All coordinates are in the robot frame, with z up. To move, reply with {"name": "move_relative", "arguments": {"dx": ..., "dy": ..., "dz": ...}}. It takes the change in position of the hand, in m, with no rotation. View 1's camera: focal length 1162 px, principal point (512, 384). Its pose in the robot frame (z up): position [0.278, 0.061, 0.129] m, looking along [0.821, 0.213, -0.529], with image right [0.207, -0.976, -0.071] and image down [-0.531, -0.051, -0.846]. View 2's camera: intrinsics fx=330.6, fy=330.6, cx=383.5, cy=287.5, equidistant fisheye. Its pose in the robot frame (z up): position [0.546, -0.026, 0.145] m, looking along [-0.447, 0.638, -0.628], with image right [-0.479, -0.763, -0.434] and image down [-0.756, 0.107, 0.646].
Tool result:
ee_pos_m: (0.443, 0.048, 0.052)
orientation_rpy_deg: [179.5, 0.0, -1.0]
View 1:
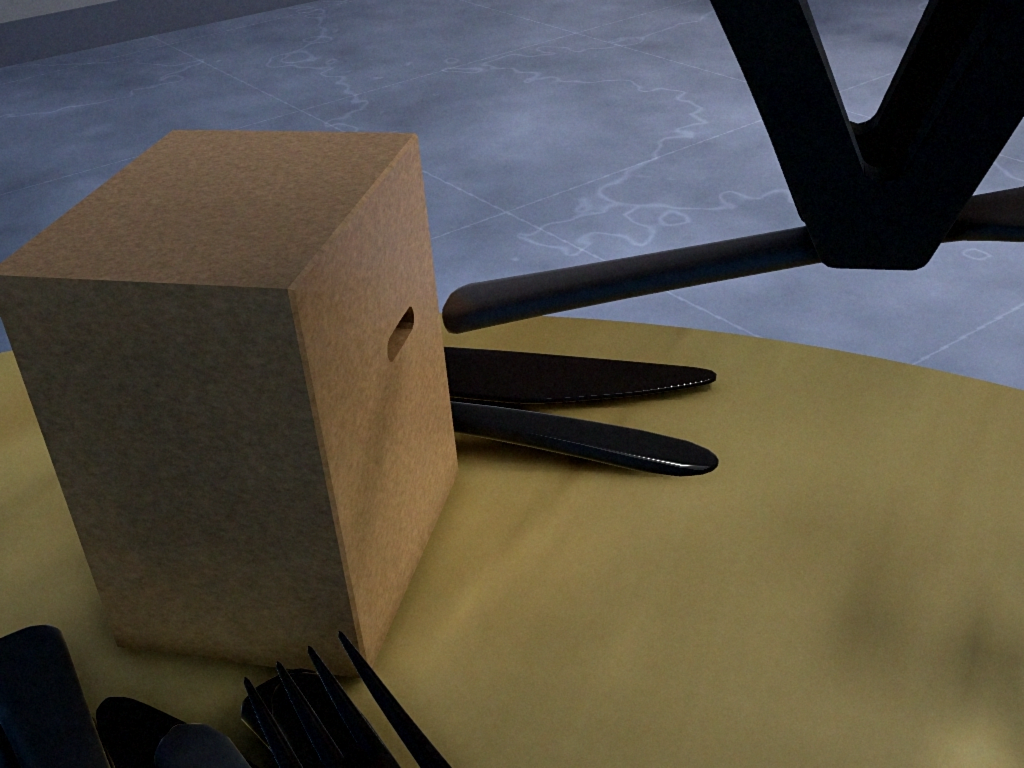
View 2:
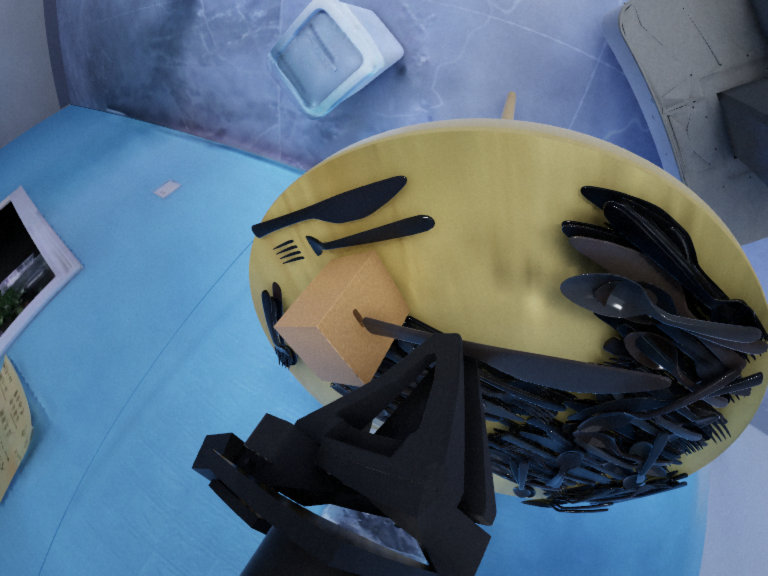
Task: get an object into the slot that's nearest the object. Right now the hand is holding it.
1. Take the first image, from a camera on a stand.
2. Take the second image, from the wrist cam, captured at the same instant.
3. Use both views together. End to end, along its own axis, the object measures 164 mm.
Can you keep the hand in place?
{"name": "move_relative", "arguments": {"dx": 0.000, "dy": 0.000, "dz": 0.000}}
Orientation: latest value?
[179.5, 0.0, -1.0]
